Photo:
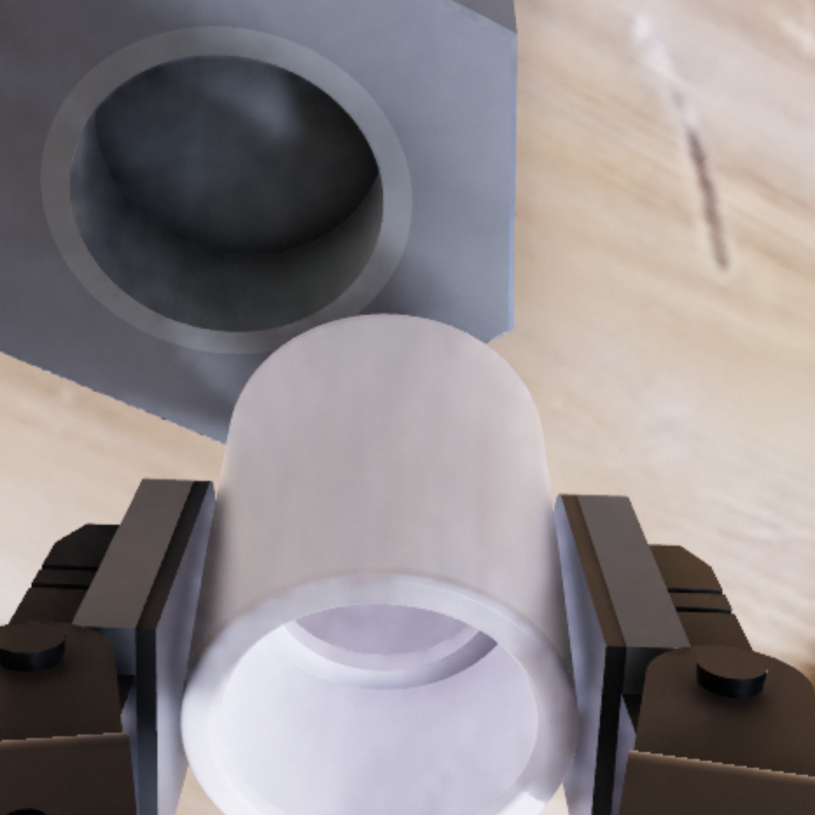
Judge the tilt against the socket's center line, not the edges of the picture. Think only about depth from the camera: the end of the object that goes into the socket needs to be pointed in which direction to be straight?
Toward the camera

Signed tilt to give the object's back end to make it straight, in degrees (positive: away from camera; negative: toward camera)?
+5°

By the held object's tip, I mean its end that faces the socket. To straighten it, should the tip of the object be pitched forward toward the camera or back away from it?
The tip should be pitched forward toward the camera.

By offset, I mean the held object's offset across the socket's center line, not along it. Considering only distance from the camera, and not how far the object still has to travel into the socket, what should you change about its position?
Move it closer to the camera

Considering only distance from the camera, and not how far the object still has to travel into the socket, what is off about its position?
It is too far from the camera

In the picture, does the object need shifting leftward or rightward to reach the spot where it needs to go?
It needs shifting leftward.

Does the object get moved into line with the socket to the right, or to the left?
left
